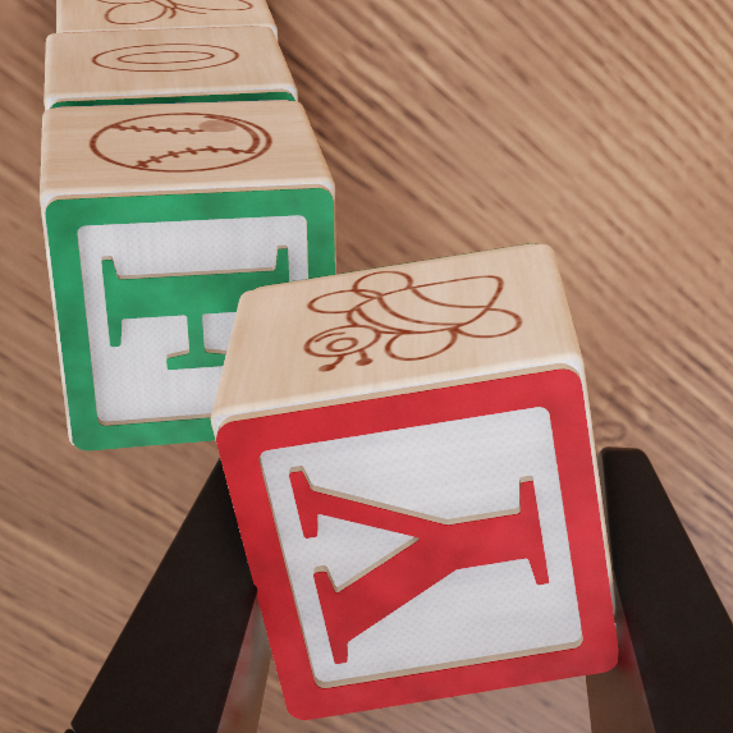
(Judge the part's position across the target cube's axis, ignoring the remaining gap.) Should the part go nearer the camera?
Yes
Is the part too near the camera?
No
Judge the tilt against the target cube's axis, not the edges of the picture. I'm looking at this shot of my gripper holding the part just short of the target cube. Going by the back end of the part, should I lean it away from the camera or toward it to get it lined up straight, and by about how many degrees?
Away from the camera, 6°
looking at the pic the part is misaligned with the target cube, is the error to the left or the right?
to the right
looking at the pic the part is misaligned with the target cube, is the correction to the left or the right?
to the left
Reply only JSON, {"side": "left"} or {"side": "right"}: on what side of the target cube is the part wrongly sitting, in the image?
{"side": "right"}
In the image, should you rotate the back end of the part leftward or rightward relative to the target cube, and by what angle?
Rightward, 9°
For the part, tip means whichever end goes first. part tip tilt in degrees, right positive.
9
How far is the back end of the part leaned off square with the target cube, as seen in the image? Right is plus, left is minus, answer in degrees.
-9°
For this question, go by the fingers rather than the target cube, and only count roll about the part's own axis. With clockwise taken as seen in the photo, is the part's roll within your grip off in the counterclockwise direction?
Yes
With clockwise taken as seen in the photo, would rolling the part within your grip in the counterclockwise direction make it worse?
Yes
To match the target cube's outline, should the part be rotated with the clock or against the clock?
with
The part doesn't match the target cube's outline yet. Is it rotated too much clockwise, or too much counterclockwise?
It's rotated too much counterclockwise.
